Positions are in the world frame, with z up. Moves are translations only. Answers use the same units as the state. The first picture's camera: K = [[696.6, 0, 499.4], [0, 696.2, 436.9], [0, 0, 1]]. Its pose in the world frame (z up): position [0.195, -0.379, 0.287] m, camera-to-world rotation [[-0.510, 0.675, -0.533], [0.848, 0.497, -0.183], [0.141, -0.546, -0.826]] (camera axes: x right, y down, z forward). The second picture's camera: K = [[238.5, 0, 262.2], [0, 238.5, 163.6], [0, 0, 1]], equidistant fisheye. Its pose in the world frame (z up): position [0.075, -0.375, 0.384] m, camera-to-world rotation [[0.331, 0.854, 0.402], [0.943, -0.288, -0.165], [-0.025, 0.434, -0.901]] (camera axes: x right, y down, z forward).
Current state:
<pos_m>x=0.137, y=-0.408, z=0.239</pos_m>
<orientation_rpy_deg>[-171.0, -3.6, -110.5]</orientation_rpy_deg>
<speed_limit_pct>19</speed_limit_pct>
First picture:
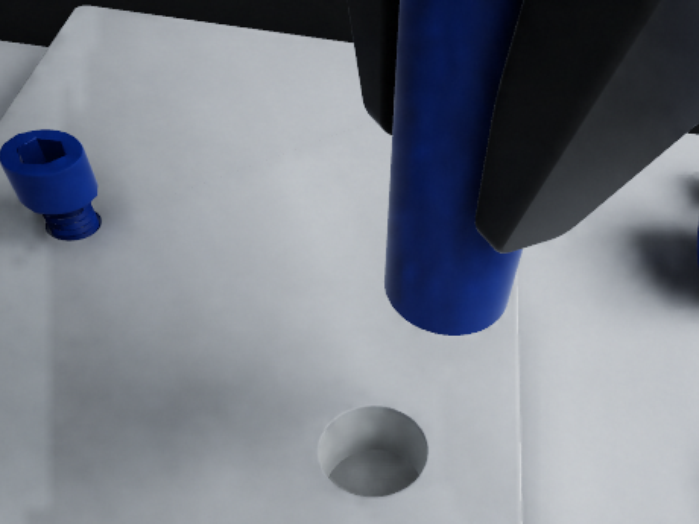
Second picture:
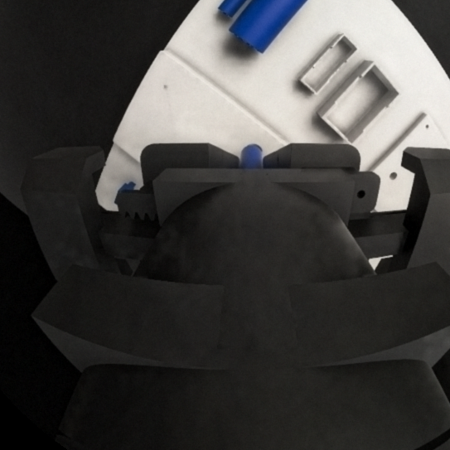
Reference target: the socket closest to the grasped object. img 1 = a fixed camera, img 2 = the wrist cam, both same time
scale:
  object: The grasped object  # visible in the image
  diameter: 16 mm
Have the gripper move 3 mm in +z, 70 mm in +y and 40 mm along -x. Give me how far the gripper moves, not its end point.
x=-0.040, y=0.070, z=0.003

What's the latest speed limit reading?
19%

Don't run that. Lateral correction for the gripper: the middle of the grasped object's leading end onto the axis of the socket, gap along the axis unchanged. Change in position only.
x=0.010, y=-0.004, z=0.000
